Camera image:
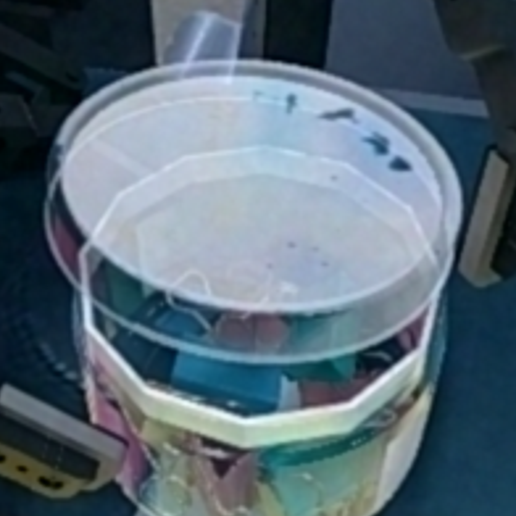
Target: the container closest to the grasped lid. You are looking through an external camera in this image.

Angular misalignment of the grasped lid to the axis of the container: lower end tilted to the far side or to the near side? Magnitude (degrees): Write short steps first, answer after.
If it were straight, the grasped lid would be seen about 45° from end-on
It's seen about 51° from end-on
Its upper end leans 51 - 45 = 6° to the far side, so its lower end points to the near side
=> Near side, 6°
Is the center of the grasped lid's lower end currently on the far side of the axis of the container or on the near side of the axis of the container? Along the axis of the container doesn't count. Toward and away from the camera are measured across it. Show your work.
Lower end at (247, 206), container at (258, 264)
Gap along the axis ≈ 14.9 mm
Pushed straight on, it lands at (247, 245)
Its miss has a component of 18.9 px to the far side
Scale that way ≈ 2.81 px/mm
Offset = 18.9 / 2.81 = 6.7 mm
=> Far side
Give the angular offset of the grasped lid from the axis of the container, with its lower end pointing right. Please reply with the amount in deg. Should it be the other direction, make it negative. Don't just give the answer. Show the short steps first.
Lower end at (247, 206)
10 mm back along its center line: (251, 175)
If it were straight, that would be at (247, 178)
The difference has a component of 3.6 px right
At about 4.02 px/mm, that's 3.6 / 4.02 = 0.9 mm
Its upper end leans asin(0.9 / 10) = 5° that way, so its lower end points left
=> -5
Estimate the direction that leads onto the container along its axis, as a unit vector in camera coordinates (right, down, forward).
[0.05, 0.71, 0.70]
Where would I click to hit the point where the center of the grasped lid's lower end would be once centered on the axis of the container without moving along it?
(259, 225)
